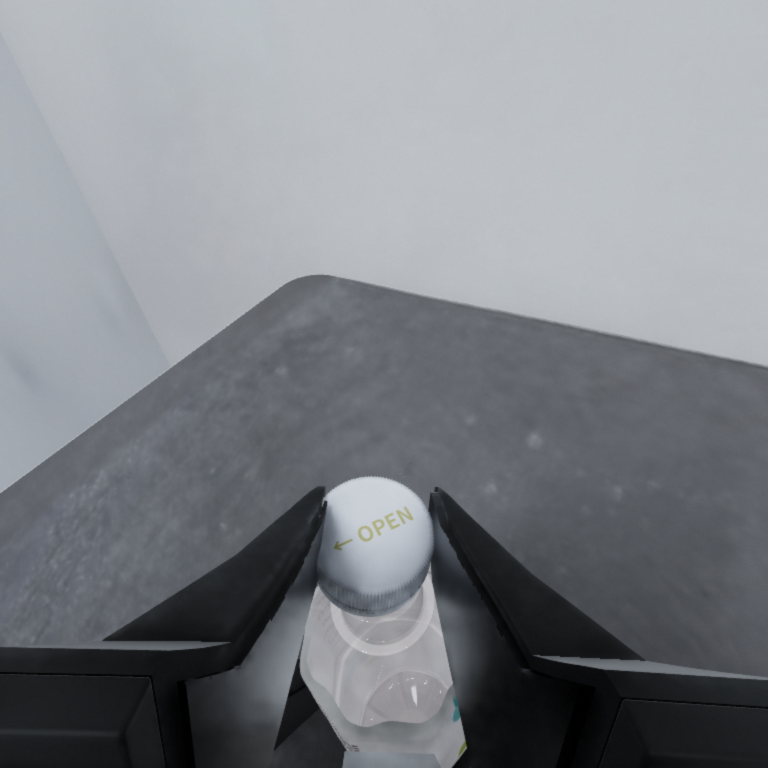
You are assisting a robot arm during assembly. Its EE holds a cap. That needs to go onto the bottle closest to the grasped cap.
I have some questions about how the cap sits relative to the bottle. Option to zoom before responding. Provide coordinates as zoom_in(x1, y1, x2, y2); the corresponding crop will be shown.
zoom_in(280, 470, 460, 650)
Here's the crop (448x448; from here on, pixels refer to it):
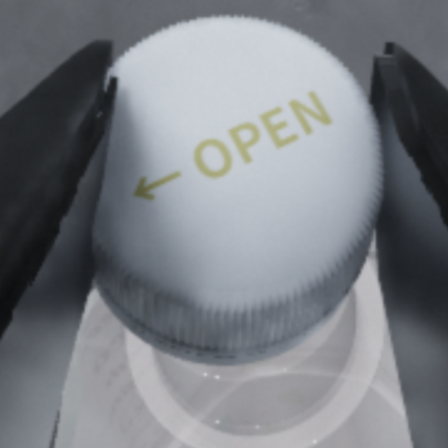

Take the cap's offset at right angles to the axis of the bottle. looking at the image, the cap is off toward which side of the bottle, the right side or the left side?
the left side
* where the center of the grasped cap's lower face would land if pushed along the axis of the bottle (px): [237, 267]
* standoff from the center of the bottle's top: 12 mm

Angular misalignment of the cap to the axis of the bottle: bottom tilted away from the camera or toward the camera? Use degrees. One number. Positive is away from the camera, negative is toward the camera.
6

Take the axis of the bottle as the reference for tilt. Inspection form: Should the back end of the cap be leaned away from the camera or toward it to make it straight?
The back end should be leaned 6° away from the camera.
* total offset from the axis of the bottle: 1 mm
